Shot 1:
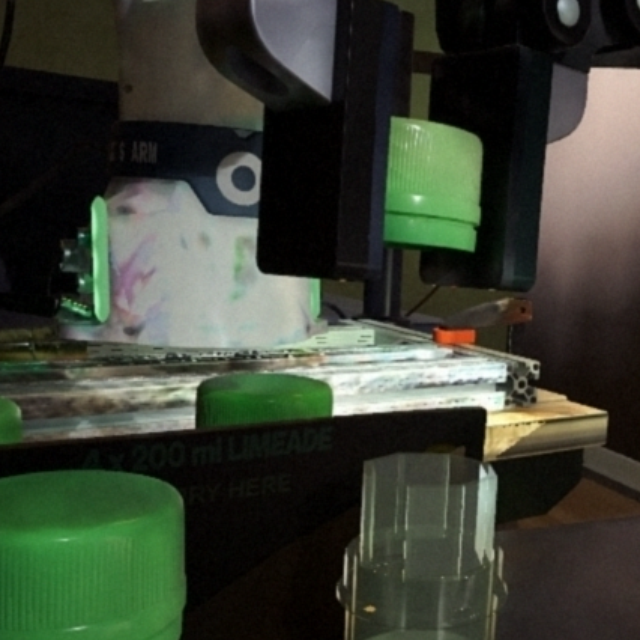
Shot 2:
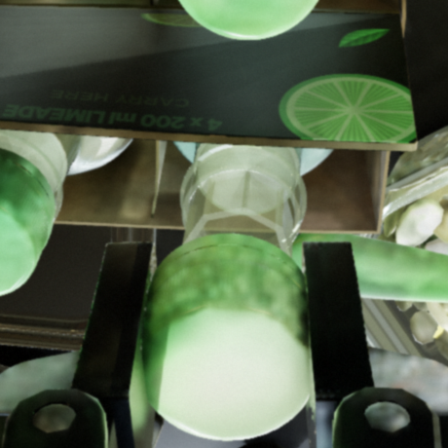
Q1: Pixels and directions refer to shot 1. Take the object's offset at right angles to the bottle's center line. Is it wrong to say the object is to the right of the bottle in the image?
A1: Yes
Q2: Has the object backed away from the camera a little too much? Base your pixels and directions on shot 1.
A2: Yes
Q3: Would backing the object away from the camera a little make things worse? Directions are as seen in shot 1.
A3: Yes
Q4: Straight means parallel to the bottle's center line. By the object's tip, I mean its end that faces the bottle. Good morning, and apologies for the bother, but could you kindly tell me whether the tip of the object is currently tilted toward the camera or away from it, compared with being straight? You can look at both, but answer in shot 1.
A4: Toward
